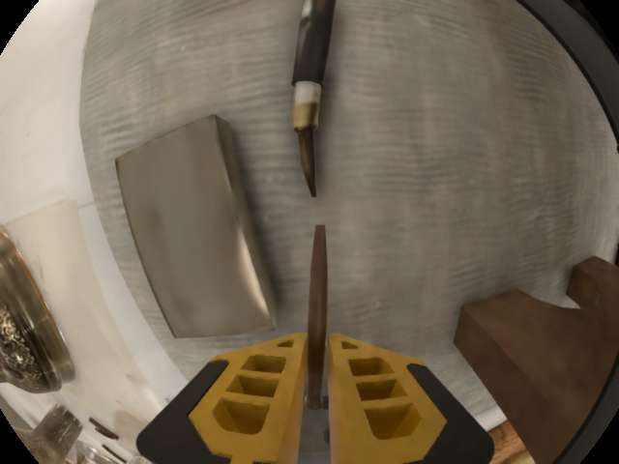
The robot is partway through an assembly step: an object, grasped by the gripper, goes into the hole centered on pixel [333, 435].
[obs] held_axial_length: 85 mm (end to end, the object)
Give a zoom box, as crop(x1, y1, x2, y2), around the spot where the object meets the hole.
crop(270, 350, 380, 460)
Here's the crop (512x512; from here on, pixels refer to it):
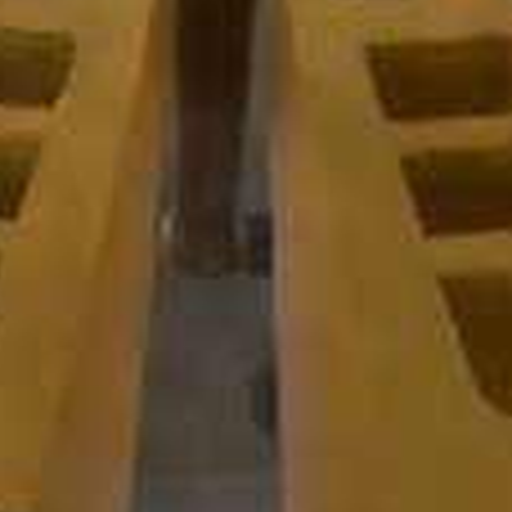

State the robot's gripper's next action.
Tilt the object's tail end 4° to the left, pivoting on its leading end. Shift the object 0.92 cm to the right and 0.90 cm toward the viewer. Then push it straight in.

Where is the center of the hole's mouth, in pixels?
[297, 397]

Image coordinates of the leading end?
[203, 252]

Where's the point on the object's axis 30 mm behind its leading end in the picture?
[212, 58]

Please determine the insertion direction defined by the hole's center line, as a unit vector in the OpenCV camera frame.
[0.05, 0.97, 0.25]

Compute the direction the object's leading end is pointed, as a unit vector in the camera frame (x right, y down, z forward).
[-0.01, 0.96, 0.26]

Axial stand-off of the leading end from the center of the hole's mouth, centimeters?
1.76 cm

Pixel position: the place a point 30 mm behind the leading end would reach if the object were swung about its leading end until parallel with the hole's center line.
[189, 56]

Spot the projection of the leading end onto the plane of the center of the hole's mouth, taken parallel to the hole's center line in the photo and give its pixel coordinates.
[209, 335]
